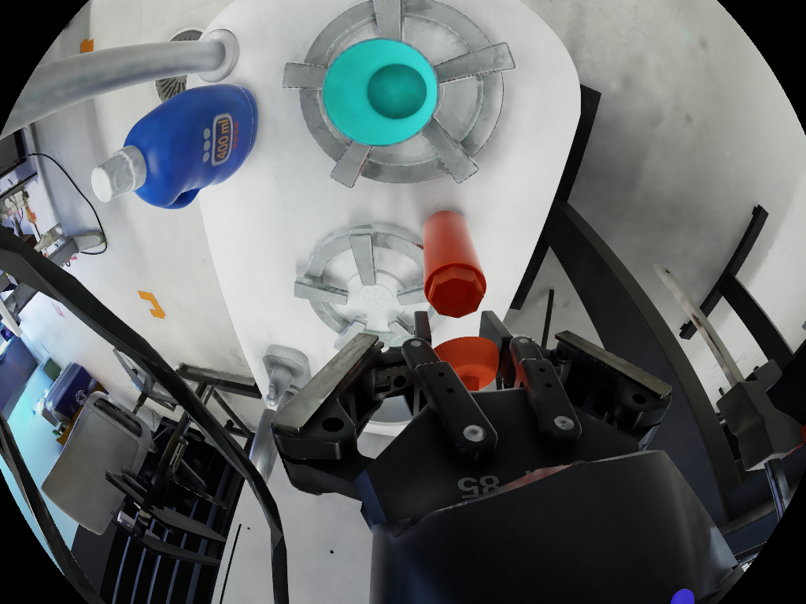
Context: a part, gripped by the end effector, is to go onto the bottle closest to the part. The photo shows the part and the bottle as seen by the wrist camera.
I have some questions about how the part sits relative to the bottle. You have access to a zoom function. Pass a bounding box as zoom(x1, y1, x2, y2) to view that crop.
zoom(390, 210, 580, 400)
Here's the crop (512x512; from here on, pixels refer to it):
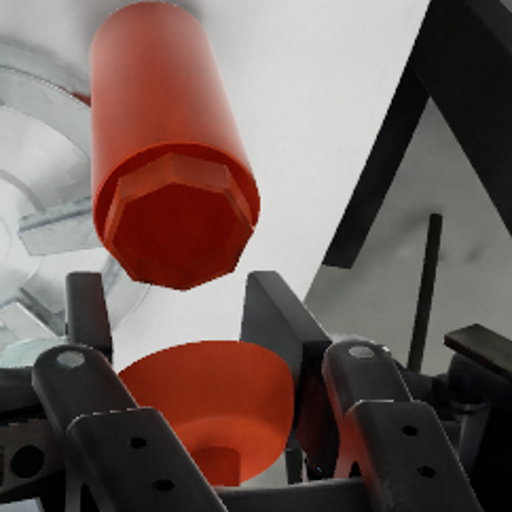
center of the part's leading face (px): x=195, y=397
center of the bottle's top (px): x=178, y=237
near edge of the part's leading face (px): x=194, y=339
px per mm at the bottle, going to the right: 5.1
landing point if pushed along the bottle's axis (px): x=188, y=283
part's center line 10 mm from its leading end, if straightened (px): x=198, y=442
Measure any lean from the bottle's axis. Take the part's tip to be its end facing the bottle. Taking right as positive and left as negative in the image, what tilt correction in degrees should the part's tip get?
5°
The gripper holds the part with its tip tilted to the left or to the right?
The tip is tilted to the left.
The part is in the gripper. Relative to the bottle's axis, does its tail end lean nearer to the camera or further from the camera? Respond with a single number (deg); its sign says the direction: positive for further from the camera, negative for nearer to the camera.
+7
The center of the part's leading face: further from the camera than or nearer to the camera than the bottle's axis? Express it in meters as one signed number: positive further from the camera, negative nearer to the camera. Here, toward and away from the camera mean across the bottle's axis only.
+0.0126
